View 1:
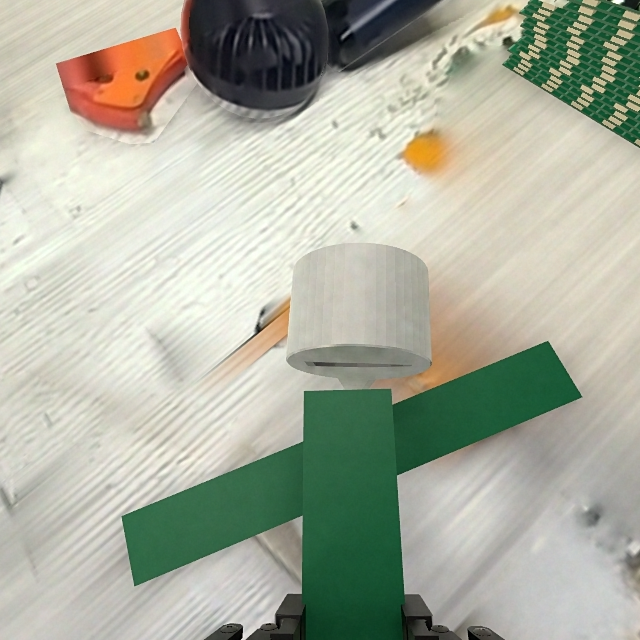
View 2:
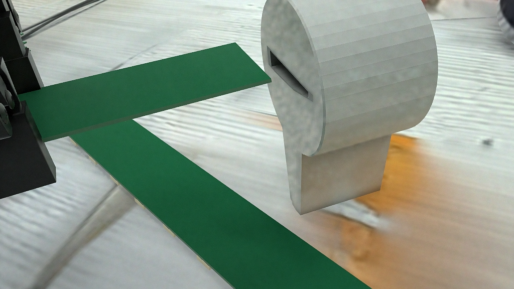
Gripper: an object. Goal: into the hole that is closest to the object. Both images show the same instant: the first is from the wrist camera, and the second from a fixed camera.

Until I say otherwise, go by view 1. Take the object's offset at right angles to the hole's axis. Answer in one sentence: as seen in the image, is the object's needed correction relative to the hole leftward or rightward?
Its needed correction is rightward.
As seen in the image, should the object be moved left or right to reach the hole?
Right
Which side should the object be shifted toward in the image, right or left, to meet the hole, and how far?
Right, 3.5 mm
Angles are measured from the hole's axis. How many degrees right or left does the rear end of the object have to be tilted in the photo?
3° left.
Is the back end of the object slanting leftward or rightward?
It slants rightward.
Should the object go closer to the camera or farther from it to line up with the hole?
Farther
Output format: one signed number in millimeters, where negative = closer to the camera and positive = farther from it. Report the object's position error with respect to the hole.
-6.2
